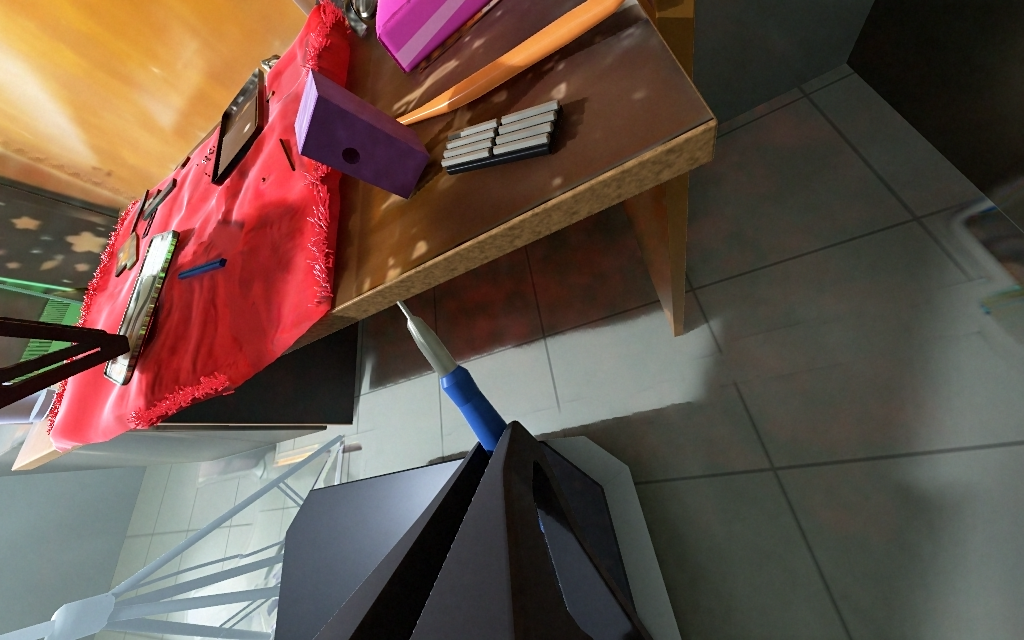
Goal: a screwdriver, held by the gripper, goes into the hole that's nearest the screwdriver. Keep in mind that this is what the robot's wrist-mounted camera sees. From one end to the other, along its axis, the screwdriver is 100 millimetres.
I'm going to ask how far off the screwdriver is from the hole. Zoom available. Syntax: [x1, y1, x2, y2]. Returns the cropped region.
[230, 70, 560, 400]
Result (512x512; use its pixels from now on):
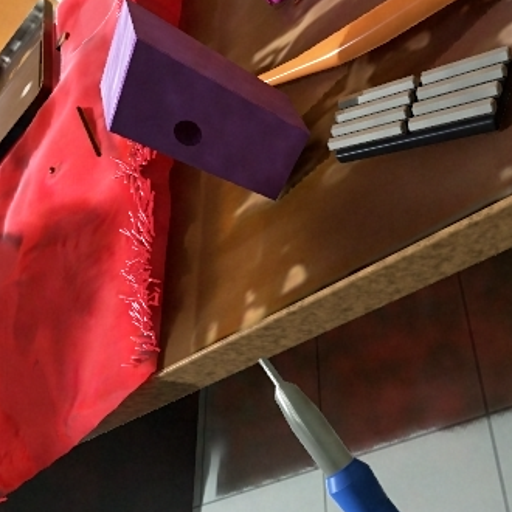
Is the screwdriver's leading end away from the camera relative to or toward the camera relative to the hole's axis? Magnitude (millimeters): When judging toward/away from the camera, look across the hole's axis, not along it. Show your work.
Leading end at (261, 358), hole at (188, 133)
Gap along the axis ≈ 93.7 mm
Pushed straight in, it lands at (186, 132)
Its miss has a component of 1.5 px toward the camera
Scale that way ≈ 3.61 px/mm
Offset = 1.5 / 3.61 = 0.4 mm
=> Toward, 0.4 mm
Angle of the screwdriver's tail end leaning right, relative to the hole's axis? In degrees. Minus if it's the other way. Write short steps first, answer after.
Leading end at (261, 358)
30 mm back along its center line: (349, 478)
If it were straight, that would be at (304, 488)
The difference has a component of 48.9 px right
At about 5.57 px/mm, that's 48.9 / 5.57 = 8.8 mm
Its tail end leans asin(8.8 / 30) = 17° that way, so its leading end points left
=> 17
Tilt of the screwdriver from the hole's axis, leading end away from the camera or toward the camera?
Toward
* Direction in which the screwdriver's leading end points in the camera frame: [-0.55, -0.82, -0.13]
